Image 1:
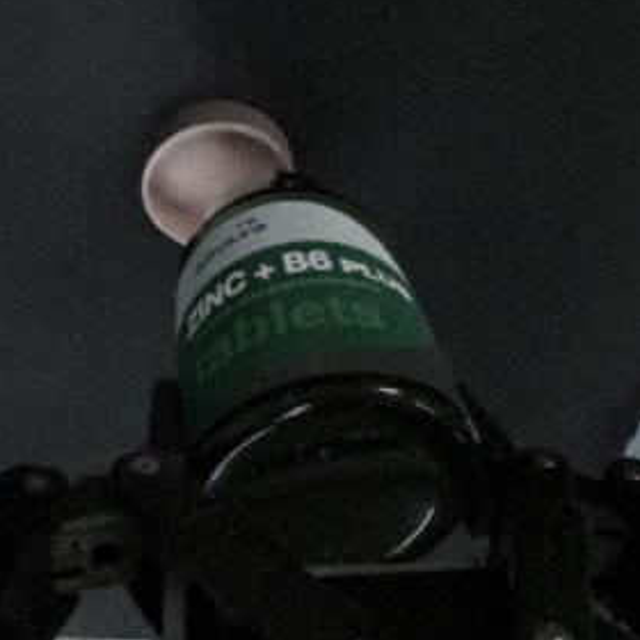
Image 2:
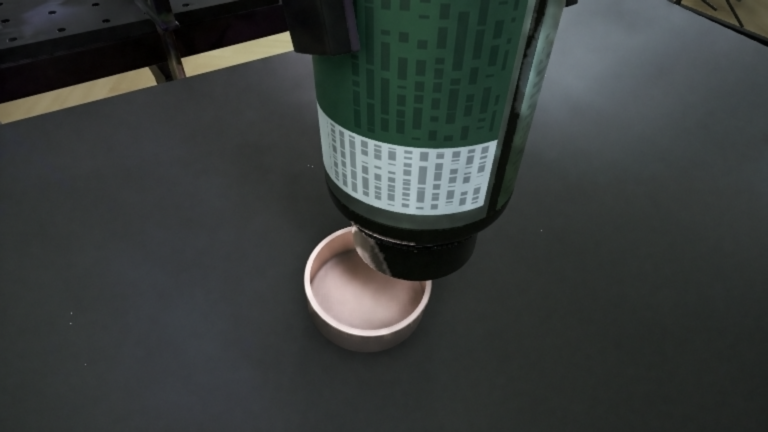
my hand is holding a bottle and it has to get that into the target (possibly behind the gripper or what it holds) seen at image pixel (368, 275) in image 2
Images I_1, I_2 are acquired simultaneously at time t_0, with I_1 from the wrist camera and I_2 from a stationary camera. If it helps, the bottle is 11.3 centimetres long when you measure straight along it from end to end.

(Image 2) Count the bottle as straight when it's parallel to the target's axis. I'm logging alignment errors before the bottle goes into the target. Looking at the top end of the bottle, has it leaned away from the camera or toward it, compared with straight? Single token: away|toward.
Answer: away
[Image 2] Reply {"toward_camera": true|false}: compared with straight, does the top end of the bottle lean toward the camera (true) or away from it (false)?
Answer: {"toward_camera": false}
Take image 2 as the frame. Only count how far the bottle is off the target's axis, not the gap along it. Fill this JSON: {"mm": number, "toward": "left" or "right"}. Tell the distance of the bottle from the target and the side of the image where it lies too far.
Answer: {"mm": 15, "toward": "right"}
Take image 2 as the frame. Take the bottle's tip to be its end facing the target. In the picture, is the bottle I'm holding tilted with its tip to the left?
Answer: No
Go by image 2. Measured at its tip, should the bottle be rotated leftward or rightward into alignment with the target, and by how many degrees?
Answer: Leftward, 5°
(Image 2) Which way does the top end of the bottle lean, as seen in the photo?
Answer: Left
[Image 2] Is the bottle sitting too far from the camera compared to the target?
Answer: Yes
